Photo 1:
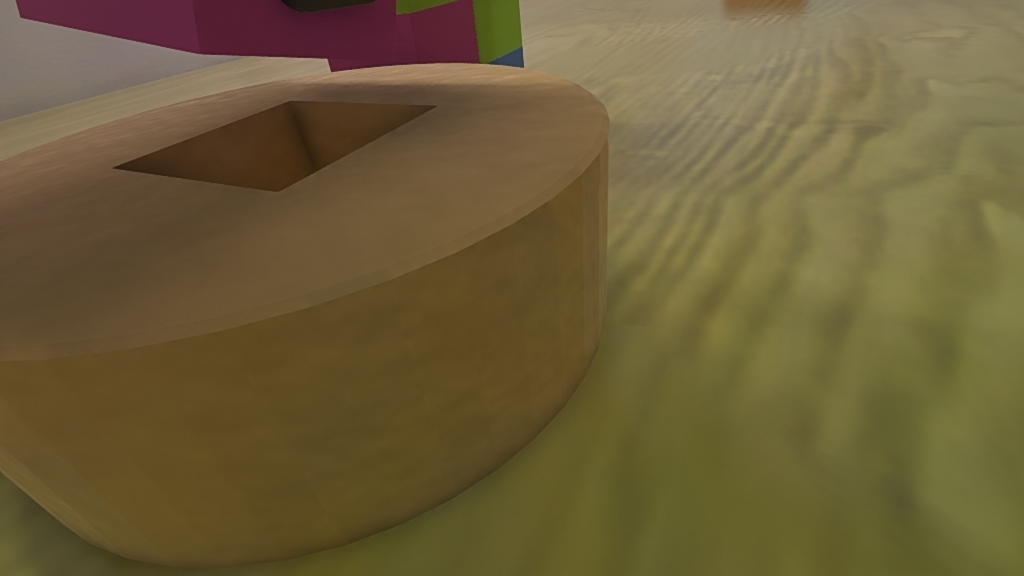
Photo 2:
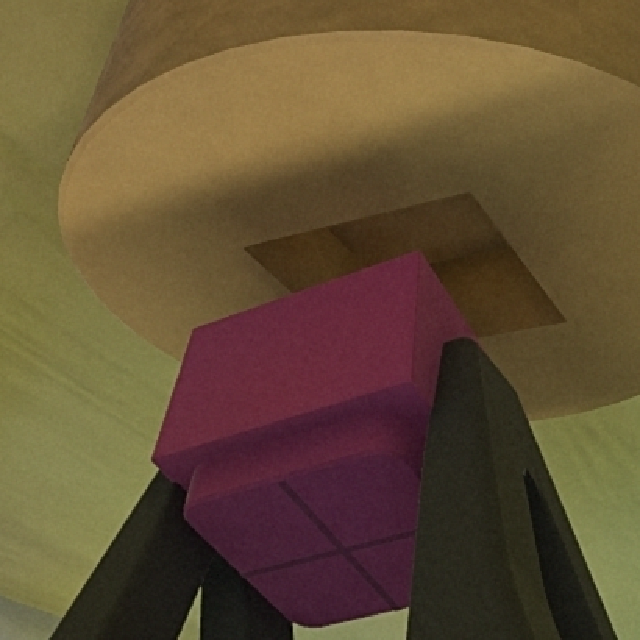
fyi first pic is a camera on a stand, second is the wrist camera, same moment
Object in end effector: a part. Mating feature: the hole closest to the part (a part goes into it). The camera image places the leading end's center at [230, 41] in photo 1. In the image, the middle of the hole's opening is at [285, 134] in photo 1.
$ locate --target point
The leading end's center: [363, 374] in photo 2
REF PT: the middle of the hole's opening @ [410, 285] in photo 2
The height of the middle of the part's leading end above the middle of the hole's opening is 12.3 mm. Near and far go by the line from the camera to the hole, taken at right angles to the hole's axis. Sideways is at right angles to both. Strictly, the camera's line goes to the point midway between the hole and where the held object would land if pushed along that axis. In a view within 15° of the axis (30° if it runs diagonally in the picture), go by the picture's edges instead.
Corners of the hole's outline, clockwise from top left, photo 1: [110, 168], [290, 100], [438, 105], [278, 192]
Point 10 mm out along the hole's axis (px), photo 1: [258, 61]
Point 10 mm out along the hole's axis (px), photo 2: [404, 353]
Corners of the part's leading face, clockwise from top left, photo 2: [190, 329], [419, 249], [527, 416], [318, 475]
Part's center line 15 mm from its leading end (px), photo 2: [352, 475]
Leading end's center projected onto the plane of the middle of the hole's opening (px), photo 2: [372, 290]
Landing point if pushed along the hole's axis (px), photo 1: [264, 131]
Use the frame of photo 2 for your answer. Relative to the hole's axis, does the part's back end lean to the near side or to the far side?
Near side
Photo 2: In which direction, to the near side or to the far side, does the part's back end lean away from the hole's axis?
Near side
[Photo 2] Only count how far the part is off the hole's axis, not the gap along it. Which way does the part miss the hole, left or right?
left
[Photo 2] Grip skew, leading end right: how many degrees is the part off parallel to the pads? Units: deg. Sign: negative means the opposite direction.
0
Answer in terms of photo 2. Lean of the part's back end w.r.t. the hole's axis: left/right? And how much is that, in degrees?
0°
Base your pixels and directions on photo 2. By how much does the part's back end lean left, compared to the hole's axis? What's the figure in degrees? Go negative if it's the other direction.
0
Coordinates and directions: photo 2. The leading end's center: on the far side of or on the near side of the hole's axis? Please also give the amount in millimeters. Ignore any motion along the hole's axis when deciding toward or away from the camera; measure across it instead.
2 mm to the far side
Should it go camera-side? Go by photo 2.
Yes.
